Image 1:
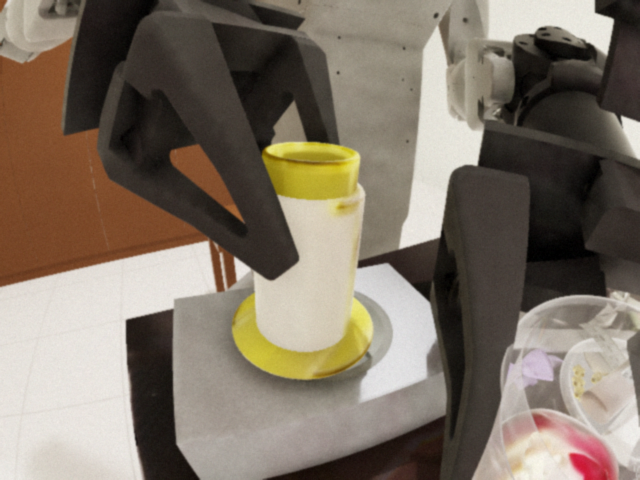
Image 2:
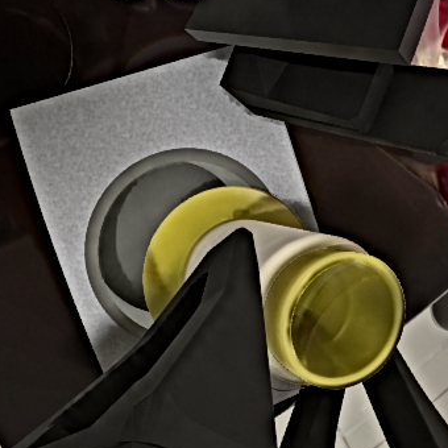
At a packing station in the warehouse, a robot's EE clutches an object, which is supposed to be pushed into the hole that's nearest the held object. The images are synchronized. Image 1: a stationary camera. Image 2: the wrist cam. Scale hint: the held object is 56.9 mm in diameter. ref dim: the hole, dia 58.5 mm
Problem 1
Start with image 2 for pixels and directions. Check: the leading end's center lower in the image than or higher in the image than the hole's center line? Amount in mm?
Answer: 6.9 mm lower
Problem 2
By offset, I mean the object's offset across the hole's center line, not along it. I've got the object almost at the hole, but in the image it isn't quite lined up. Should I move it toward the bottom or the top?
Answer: top
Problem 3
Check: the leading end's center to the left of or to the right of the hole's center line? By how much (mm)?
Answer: 11.4 mm right
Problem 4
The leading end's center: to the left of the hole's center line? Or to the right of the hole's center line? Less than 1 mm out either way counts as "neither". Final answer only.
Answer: Right
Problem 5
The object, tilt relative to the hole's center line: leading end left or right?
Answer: Left
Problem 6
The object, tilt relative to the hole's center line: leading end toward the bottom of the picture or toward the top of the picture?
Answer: Down
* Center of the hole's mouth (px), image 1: (318, 324)
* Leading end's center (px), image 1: (302, 324)
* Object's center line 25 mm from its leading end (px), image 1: (305, 273)
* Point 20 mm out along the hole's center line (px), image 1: (319, 288)
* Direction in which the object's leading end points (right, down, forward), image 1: [-0.07, 0.89, 0.46]
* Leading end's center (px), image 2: (232, 275)
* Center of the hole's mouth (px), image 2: (189, 250)
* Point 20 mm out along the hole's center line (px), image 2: (206, 261)
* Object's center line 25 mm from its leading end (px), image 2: (263, 288)
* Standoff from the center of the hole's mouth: 10.0 mm
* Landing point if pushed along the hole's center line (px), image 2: (223, 269)
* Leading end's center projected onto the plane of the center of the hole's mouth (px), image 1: (303, 342)
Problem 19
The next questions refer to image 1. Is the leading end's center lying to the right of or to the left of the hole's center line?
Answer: Left
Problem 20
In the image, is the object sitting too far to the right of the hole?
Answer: No
